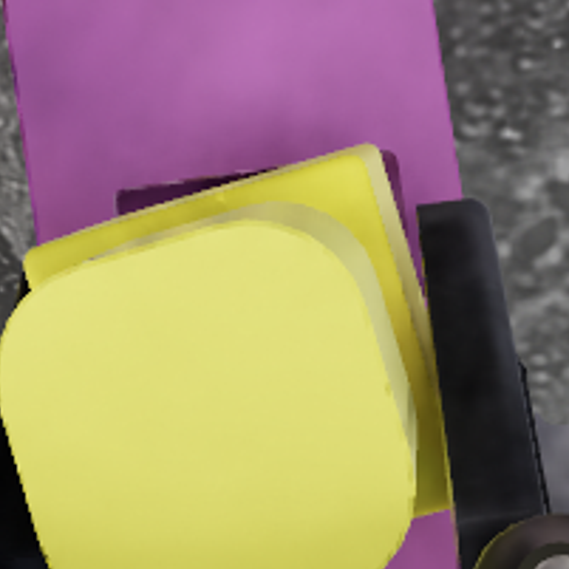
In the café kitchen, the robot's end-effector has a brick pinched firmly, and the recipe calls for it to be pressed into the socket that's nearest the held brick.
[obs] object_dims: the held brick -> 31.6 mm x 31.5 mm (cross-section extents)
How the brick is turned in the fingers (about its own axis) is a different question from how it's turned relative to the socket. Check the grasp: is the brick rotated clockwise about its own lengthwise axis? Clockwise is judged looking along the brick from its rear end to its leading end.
No

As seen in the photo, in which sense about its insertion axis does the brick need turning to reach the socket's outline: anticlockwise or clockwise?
clockwise

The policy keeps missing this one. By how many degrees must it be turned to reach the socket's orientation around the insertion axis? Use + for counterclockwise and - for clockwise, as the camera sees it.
-8.2°

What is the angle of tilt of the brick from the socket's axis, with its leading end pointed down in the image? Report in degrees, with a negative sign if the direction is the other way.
-4.1

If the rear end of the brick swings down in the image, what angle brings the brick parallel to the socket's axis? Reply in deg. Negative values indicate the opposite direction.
-4.1

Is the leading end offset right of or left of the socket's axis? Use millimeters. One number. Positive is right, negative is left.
0.1
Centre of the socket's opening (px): (275, 312)
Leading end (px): (282, 312)
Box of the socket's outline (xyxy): [109, 147, 438, 480]
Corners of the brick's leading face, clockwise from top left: (112, 218), (375, 139), (456, 410), (191, 480)
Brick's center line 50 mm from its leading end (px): (216, 408)
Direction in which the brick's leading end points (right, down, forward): [0.14, -0.04, 0.99]
